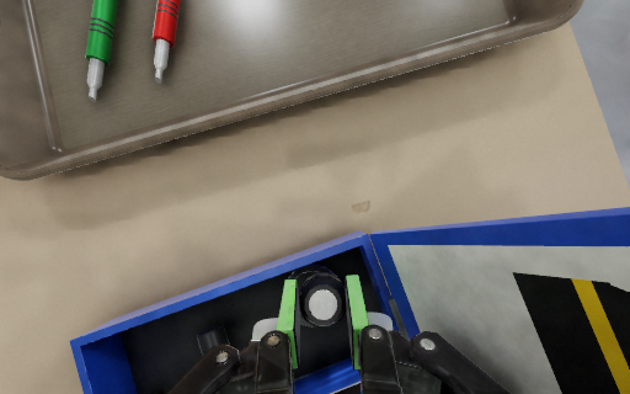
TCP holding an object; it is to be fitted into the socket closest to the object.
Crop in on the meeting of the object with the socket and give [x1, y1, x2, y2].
[270, 230, 400, 360]
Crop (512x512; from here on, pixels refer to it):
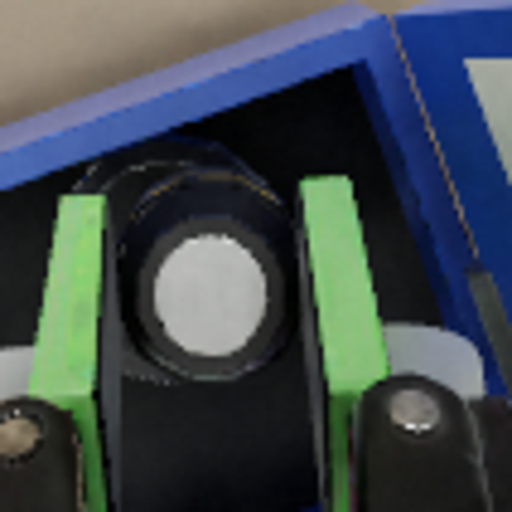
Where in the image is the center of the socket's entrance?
[169, 261]
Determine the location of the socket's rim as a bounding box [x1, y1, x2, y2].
[73, 161, 265, 360]
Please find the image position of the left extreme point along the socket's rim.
[72, 252]
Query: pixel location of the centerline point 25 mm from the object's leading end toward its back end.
[210, 296]
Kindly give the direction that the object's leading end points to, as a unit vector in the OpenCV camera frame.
[0.03, 0.17, 0.98]
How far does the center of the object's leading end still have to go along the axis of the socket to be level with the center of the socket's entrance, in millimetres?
Unclear from this far: about 0 to 13 mm. A closer look would settle it.
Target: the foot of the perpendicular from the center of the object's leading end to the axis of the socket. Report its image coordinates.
[168, 271]
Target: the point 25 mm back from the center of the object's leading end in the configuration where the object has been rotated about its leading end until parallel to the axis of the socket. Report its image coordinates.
[210, 315]
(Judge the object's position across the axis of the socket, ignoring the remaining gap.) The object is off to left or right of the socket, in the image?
Right
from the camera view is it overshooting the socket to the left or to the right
to the right
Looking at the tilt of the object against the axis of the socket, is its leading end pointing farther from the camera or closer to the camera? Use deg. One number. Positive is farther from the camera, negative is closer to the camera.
6
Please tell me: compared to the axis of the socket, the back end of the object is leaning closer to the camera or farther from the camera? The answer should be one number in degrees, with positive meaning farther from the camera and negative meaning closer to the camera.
-6
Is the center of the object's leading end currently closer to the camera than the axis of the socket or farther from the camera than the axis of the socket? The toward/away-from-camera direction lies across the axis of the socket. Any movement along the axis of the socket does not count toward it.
closer
